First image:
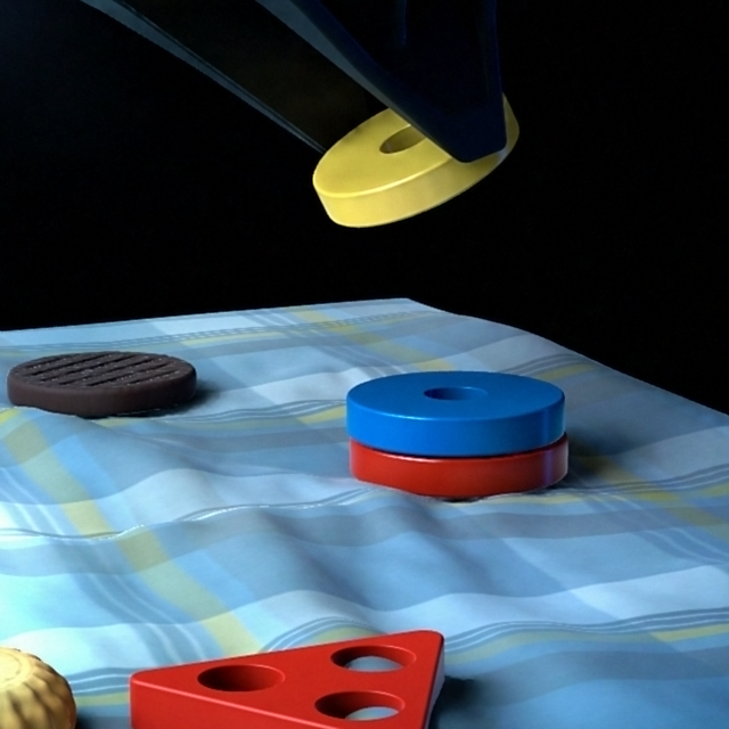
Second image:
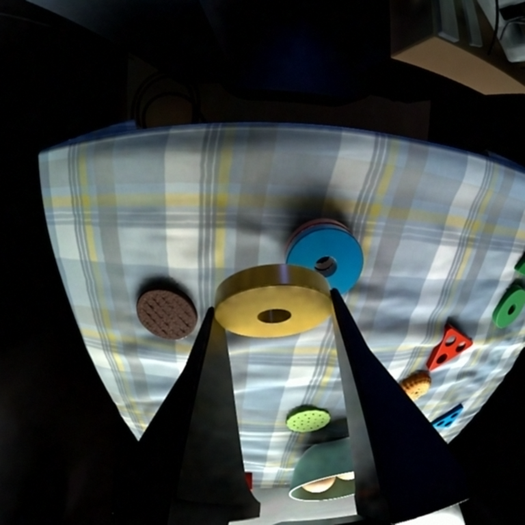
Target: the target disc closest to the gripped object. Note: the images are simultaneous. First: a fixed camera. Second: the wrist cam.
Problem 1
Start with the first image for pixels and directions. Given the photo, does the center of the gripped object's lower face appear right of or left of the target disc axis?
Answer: Left

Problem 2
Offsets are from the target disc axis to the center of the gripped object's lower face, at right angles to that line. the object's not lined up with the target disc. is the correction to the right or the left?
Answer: to the right

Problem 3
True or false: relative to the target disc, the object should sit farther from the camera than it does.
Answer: False

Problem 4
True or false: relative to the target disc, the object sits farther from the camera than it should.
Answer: True

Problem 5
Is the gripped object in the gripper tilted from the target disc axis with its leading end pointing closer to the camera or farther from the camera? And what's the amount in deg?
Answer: Farther, 15°

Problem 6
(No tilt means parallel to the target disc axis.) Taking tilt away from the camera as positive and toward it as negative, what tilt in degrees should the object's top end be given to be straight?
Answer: +15°

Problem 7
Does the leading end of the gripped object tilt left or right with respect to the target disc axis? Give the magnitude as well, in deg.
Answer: Right, 24°

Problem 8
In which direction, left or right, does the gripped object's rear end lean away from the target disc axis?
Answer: Left
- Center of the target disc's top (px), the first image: (455, 392)
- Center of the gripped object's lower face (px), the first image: (423, 170)
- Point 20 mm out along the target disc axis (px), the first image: (455, 297)
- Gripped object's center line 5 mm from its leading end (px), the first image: (414, 150)
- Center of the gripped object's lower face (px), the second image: (272, 297)
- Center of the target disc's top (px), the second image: (325, 267)
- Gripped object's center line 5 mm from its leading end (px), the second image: (273, 308)
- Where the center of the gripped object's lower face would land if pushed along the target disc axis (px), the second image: (269, 253)
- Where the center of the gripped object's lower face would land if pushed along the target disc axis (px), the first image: (424, 361)
